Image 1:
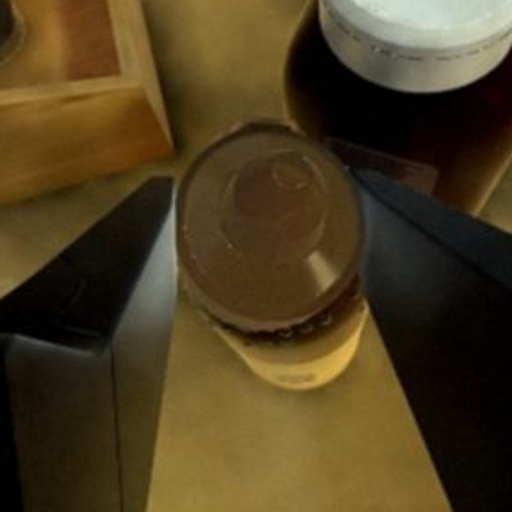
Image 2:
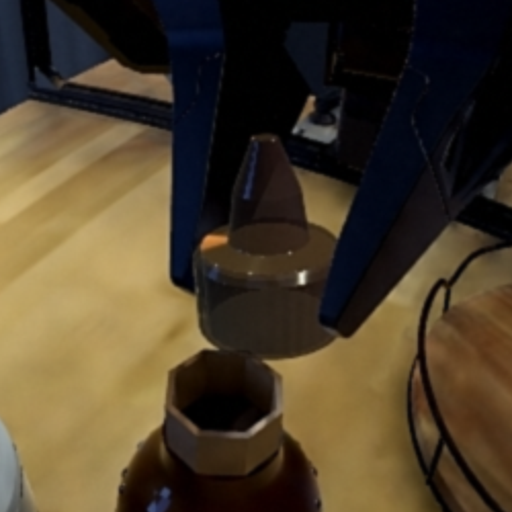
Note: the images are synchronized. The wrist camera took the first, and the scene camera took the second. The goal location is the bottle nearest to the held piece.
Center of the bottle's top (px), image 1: (261, 169)
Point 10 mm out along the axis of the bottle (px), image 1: (256, 147)
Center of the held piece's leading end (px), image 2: (271, 319)
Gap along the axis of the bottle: 7 mm
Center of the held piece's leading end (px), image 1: (260, 238)
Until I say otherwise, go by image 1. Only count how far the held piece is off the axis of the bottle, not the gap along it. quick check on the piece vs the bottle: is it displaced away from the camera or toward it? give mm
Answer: toward the camera, 16 mm
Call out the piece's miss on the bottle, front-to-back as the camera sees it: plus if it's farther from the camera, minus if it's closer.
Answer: -16 mm
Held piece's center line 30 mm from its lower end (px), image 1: (282, 190)
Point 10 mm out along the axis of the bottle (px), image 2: (225, 355)
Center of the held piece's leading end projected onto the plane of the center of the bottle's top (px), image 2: (268, 344)
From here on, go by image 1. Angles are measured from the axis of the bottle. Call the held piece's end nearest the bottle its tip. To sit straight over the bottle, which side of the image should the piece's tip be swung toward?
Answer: Right
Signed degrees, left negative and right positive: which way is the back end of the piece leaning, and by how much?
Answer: +9.3°
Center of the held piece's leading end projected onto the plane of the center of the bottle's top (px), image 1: (264, 251)
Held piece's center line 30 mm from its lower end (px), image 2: (266, 181)
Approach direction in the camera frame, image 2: [-0.02, 0.66, 0.75]
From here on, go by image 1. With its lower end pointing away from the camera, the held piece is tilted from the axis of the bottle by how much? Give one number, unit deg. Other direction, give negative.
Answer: 8.1
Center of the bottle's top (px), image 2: (224, 390)
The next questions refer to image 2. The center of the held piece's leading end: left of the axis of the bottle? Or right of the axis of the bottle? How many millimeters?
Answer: Right, 8 mm
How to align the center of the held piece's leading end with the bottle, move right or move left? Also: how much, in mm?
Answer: Left, 8 mm
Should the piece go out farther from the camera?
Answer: No
